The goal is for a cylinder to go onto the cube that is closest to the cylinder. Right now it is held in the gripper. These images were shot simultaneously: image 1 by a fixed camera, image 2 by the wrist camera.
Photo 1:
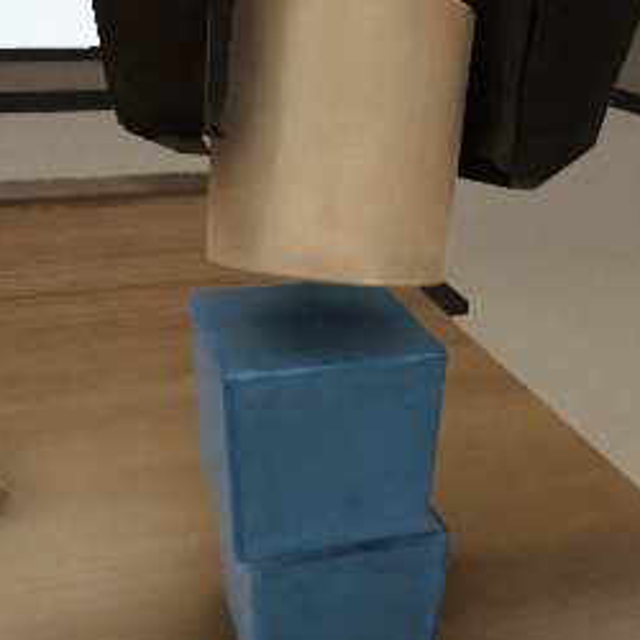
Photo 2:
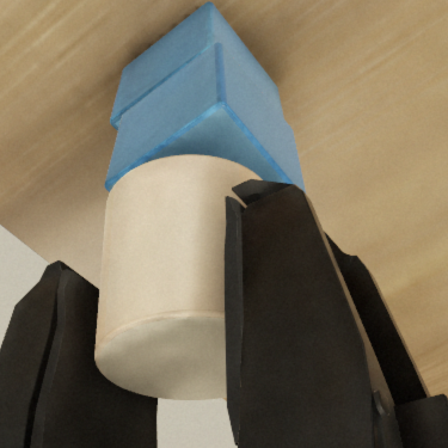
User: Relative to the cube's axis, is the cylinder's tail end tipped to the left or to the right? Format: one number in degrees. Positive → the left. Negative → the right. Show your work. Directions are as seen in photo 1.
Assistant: Leading end at [325, 271]
20 mm back along its center line: [339, 94]
If it were straight, that would be at [330, 94]
The difference has a component of 9.7 px to the right
At about 8.84 px/mm, that's 9.7 / 8.84 = 1.1 mm
Its tail end leans asin(1.1 / 20) = 3° that way, so its leading end points to the left
Answer: -3
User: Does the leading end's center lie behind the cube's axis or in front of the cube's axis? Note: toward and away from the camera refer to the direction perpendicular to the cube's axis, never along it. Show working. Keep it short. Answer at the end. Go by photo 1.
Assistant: Photo 1: leading end at [325, 271], cube at [310, 318]
Photo 2: leading end at [190, 210], cube at [207, 196]
Let g be the gap along the axis, d the offset away from photo 1's camera, and s the offset to the right in photo 1
s ≈ 1.8 mm
In photo 1 it looks 5.8 mm out along the axis: 0.92 g + 0.38 d = 5.8
In photo 2 it looks 2.5 mm out along the axis: 0.58 g + 0.75 d + 0.3 s = 2.5
Solving: g = 7.7 mm, d = -3.3 mm
Answer: in front
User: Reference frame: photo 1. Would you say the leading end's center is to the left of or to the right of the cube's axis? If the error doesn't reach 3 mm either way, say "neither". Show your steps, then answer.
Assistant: Leading end at [325, 271], cube at [310, 318]
Gap along the axis ≈ 7.7 mm
Pushed straight on, it lands at [324, 329]
Its miss has a component of 13.6 px to the right
Scale that way ≈ 7.64 px/mm
Offset = 13.6 / 7.64 = 1.8 mm
Answer: neither
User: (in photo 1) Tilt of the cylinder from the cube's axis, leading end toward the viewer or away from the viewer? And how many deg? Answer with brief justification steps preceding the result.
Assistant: If it were straight, the cylinder would be seen about 71° from end-on
It's seen about 85° from end-on
Its tail end leans 85 - 71 = 14° away from the viewer, so its leading end points toward the viewer
Answer: 14° toward
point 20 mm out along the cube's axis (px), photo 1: [313, 160]
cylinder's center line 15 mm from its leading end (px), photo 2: [191, 282]
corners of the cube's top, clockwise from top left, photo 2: [99, 186], [223, 99], [312, 205], [193, 274]
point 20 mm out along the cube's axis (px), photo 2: [206, 267]
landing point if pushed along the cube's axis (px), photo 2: [191, 185]
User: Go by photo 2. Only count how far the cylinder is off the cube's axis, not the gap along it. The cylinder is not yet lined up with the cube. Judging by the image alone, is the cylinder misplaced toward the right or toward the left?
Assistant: Toward the left
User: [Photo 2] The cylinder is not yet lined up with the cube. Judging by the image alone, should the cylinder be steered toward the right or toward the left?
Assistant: Toward the right
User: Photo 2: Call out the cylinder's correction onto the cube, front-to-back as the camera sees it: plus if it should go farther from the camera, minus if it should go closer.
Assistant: +2.4 mm
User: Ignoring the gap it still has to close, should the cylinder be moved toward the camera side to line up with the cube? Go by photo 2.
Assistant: No
